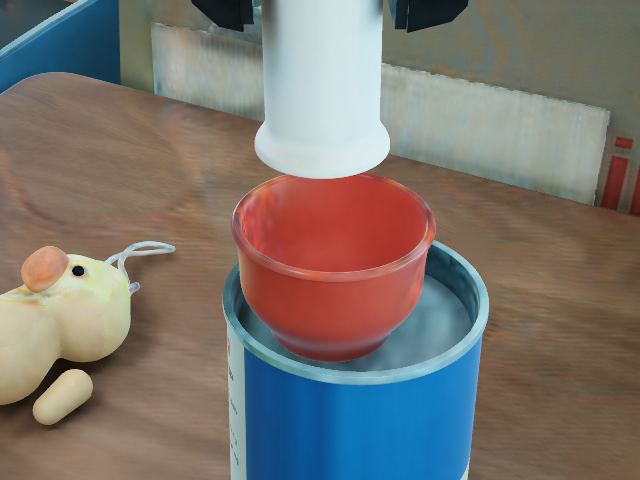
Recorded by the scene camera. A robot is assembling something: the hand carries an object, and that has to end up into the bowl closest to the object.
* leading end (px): (322, 146)
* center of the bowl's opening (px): (333, 218)
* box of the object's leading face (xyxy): [255, 115, 389, 179]
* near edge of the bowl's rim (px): (332, 271)
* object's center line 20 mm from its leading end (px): (322, 61)
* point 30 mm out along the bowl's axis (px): (336, 101)
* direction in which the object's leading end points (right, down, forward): [0.00, 0.85, 0.53]
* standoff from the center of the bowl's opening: 22 mm
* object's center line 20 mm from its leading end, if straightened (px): (323, 62)
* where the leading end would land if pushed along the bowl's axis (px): (320, 230)

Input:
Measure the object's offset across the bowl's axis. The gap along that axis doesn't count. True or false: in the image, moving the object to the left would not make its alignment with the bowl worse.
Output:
False

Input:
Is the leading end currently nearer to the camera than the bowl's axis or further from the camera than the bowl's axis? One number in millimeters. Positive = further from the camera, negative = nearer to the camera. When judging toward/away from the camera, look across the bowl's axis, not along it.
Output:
-5

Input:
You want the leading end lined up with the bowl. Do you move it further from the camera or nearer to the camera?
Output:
further
